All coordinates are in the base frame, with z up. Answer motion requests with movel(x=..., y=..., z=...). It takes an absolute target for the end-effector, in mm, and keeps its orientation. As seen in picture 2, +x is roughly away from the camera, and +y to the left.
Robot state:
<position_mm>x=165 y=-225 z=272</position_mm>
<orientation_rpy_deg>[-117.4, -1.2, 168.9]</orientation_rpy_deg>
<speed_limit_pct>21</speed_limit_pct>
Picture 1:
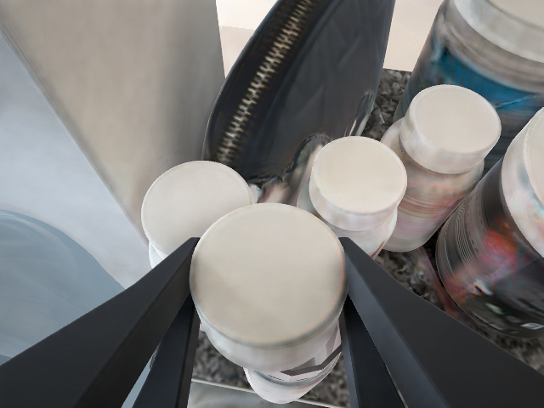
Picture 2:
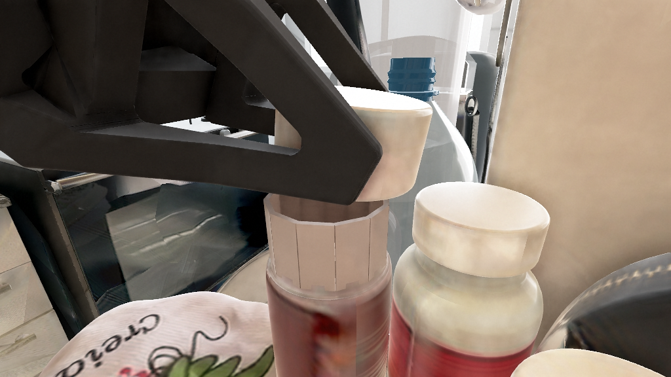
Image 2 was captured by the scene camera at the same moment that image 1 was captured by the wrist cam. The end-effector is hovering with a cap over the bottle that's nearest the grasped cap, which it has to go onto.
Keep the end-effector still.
movel(x=165, y=-225, z=272)

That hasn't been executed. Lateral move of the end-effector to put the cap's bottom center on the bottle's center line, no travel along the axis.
movel(x=158, y=-221, z=272)

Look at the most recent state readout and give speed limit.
21%
